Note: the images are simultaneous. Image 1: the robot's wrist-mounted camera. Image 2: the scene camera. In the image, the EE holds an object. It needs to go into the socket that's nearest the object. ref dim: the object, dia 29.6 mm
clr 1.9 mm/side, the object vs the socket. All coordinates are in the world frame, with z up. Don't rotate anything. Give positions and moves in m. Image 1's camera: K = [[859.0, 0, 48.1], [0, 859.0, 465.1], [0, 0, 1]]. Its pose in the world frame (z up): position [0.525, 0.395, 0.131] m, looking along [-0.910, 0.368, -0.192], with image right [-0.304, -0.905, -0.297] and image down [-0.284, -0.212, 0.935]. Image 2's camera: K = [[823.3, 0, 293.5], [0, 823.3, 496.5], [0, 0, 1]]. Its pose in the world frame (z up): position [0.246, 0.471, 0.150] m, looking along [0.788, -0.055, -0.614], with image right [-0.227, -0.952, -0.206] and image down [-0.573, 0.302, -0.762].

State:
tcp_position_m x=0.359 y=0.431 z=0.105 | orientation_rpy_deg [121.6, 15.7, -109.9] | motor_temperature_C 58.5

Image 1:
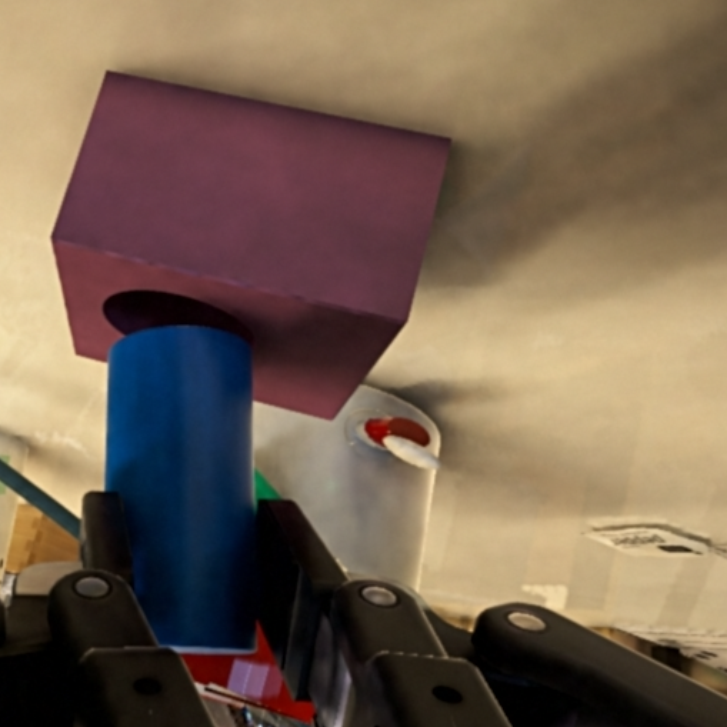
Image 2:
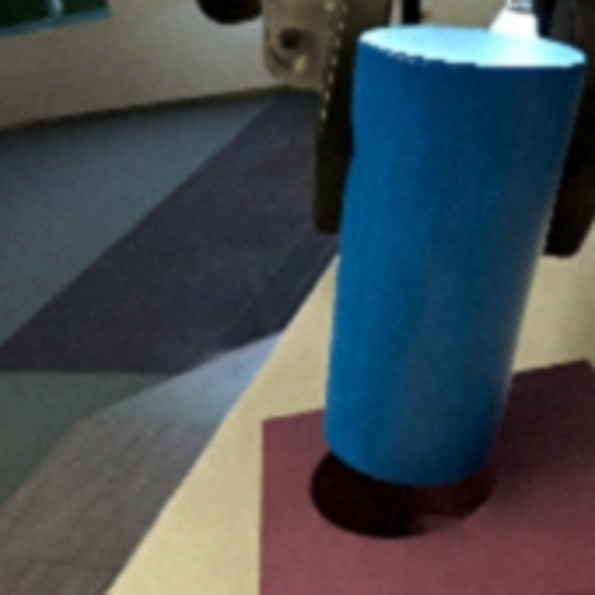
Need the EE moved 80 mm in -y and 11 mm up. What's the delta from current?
x=0.000 y=-0.080 z=0.011
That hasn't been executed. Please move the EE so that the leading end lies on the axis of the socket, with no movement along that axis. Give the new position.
x=0.357 y=0.433 z=0.105
